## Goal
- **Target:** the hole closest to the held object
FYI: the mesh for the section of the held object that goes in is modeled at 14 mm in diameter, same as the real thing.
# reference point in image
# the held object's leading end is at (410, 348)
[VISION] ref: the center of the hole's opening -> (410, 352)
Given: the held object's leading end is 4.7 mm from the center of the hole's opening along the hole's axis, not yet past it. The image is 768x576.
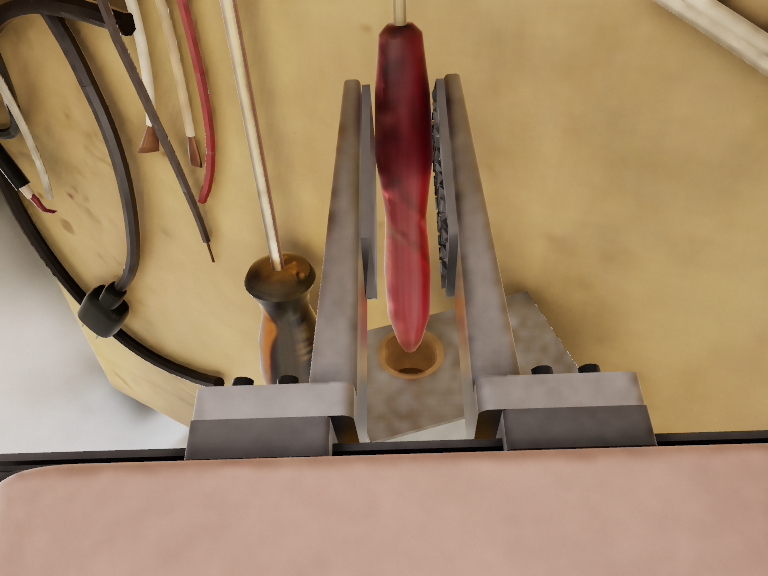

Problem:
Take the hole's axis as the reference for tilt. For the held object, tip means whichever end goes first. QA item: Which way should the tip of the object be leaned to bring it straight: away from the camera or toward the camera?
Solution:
The tip should be leaned 4° away from the camera.
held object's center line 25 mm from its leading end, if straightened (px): (409, 296)

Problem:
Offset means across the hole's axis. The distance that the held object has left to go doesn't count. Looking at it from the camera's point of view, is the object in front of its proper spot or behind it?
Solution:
front

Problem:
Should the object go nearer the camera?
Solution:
No
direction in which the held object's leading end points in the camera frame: [0.05, 0.76, 0.65]
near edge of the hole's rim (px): (410, 374)
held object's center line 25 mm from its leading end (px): (408, 293)
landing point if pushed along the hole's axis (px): (410, 357)

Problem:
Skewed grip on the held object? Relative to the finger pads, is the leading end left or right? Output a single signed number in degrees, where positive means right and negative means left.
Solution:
0
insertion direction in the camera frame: [0.03, 0.72, 0.69]
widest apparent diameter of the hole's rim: 56 px
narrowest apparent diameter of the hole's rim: 43 px

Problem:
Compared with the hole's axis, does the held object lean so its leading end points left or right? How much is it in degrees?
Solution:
right, 1°
